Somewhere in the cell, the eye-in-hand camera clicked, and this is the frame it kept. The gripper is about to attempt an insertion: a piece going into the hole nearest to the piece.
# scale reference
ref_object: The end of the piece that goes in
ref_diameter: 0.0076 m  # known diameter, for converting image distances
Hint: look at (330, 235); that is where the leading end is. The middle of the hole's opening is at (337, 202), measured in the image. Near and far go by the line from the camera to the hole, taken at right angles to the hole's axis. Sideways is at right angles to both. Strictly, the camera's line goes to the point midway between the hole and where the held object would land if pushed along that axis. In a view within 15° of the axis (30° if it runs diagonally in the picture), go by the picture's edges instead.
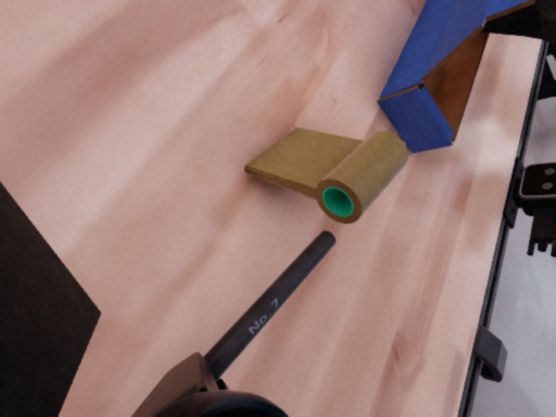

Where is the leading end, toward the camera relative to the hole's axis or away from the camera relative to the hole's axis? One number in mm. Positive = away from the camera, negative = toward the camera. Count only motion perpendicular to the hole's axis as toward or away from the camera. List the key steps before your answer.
Leading end at (330, 235), hole at (337, 202)
Gap along the axis ≈ 8.1 mm
Pushed straight in, it lands at (341, 222)
Its miss has a component of 12.4 px away from the camera
Scale that way ≈ 1.71 px/mm
Offset = 12.4 / 1.71 = 7.3 mm
Final answer: 7.3

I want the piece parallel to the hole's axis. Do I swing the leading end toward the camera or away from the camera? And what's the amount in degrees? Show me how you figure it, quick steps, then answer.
Leading end at (330, 235)
50 mm back along its center line: (240, 334)
If it were straight, that would be at (243, 332)
The difference has a component of 4.2 px away from the camera
At about 1.06 px/mm, that's 4.2 / 1.06 = 4.0 mm
Its back end leans asin(4.0 / 50) = 5° that way, so its leading end points toward the camera
Final answer: Away, 5°

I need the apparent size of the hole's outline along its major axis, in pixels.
32 px

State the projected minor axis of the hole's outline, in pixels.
21 px

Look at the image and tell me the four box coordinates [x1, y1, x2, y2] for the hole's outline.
[324, 188, 351, 215]

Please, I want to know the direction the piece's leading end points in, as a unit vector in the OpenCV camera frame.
[0.63, -0.59, 0.50]

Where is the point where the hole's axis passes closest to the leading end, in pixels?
(326, 214)
